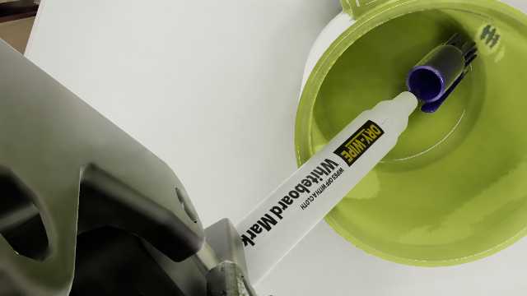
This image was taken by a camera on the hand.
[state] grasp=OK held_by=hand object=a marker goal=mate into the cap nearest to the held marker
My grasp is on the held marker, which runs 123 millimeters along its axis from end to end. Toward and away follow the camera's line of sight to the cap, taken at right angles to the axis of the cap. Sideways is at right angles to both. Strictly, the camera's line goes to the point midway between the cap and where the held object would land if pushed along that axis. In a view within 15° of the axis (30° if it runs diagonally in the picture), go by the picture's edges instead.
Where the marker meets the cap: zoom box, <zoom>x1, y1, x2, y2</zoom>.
<zoom>350, 10, 500, 160</zoom>
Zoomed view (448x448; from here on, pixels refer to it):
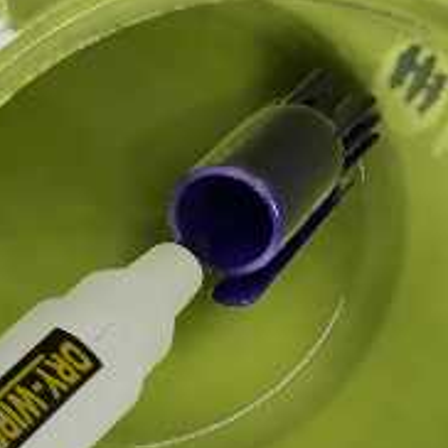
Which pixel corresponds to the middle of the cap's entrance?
(223, 221)
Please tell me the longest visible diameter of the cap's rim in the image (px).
102
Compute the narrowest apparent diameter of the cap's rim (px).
87
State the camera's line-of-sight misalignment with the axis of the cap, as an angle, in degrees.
33
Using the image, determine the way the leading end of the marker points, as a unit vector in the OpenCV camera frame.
[0.64, -0.51, 0.58]
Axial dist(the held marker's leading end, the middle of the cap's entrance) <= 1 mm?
No
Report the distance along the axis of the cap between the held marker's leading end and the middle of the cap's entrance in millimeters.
18.0 mm
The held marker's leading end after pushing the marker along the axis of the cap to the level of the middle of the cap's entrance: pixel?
(262, 183)
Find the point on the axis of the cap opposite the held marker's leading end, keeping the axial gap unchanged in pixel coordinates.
(164, 280)
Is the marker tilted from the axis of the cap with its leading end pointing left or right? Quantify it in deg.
1 degree right
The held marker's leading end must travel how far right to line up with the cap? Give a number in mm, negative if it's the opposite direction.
-0.1
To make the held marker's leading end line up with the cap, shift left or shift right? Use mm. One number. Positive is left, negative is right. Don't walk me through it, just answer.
0.1
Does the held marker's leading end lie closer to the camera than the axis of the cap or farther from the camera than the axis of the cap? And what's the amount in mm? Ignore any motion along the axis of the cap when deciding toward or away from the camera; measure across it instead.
8.0 mm closer
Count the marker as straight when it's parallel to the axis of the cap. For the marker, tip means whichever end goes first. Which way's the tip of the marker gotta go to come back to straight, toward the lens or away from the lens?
Away
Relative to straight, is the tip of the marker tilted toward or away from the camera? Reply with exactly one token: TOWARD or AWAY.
TOWARD
